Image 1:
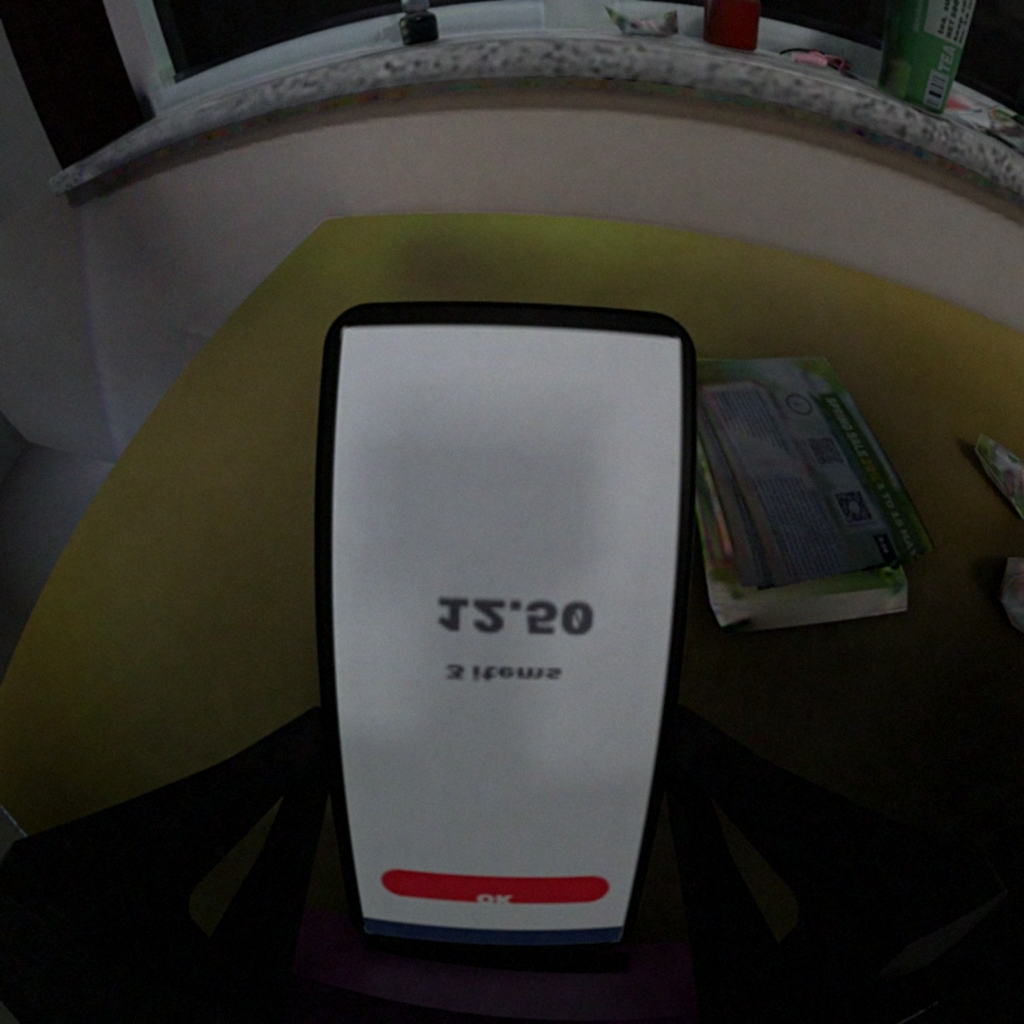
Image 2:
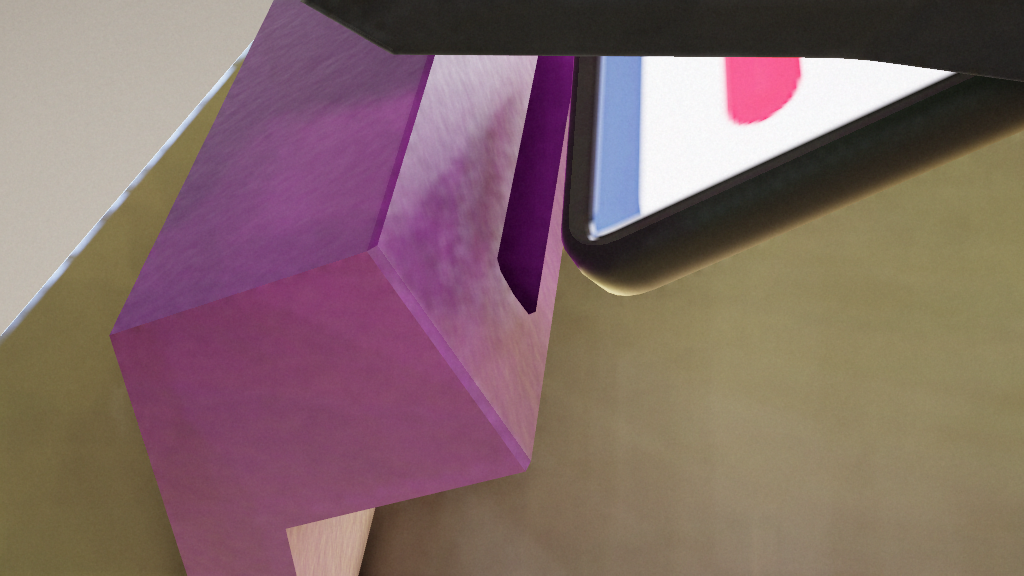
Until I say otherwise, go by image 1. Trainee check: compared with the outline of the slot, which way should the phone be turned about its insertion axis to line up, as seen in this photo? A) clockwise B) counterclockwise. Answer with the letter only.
A
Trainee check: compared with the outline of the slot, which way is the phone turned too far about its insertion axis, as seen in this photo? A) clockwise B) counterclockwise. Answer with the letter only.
B
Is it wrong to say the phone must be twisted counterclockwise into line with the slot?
Yes
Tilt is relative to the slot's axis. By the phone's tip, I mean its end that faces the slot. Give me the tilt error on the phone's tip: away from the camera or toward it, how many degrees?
Away from the camera, 9.7°
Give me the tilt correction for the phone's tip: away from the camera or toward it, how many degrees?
Toward the camera, 9.7°
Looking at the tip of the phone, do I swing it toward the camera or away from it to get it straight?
Toward
